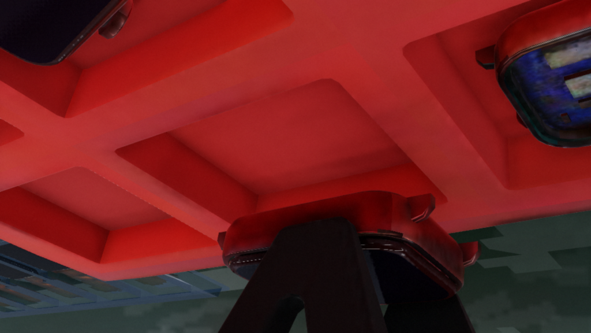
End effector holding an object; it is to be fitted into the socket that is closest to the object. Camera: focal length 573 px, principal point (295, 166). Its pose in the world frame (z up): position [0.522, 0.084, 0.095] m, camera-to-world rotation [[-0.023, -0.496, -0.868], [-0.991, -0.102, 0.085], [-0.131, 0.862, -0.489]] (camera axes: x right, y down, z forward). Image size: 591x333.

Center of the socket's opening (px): (280, 178)
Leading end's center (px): (344, 225)
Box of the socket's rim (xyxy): [109, 75, 452, 238]
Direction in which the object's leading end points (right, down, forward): [0.12, -0.86, 0.49]
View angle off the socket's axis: 62°
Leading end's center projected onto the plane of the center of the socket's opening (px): (350, 161)
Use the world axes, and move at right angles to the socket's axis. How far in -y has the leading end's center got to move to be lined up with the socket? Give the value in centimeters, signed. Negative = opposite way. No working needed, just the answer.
-1.67
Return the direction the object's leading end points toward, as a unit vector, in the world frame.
[0.00, 0.01, -1.00]
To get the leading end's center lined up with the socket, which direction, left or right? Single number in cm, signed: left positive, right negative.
1.60
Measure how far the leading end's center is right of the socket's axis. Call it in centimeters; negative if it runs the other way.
1.60
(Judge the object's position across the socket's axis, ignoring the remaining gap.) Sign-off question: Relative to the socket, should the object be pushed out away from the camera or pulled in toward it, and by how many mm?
Out away from the camera, 12.8 mm
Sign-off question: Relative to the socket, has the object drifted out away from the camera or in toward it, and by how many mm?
In toward the camera, 12.8 mm
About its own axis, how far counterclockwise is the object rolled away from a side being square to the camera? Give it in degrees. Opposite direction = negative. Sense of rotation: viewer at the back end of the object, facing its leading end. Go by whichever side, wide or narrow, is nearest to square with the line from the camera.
34
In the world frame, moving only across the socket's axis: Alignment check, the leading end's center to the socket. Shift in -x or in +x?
-x
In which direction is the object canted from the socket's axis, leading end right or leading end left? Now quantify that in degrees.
0°
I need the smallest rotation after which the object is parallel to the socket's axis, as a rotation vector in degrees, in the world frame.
[0, 0, 0]
